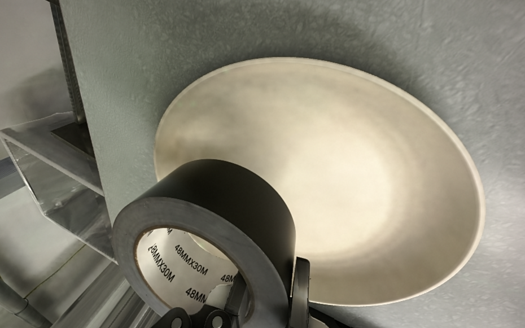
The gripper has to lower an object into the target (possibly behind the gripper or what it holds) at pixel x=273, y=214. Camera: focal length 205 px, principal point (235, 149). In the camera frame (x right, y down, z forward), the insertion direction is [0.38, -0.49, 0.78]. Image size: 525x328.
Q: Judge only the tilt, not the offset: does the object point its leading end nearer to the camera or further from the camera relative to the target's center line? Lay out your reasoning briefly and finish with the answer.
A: Leading end at (221, 224)
50 mm back along its center line: (189, 280)
If it were straight, that would be at (186, 286)
The difference has a component of 5.6 px nearer to the camera
At about 0.65 px/mm, that's 5.6 / 0.65 = 8.6 mm
Its tail end leans asin(8.6 / 50) = 10° that way, so its leading end points further from the camera
Answer: further
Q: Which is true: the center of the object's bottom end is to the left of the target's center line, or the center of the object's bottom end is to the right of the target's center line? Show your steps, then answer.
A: Leading end at (221, 224), target at (273, 214)
Gap along the axis ≈ 26.6 mm
Pushed straight in, it lands at (234, 201)
Its miss has a component of 41.0 px to the left
Scale that way ≈ 1.15 px/mm
Offset = 41.0 / 1.15 = 35.7 mm
Answer: left
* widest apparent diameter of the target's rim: 332 px
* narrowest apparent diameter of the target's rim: 228 px
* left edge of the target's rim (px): (156, 157)
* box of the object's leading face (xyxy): [161, 158, 296, 278]
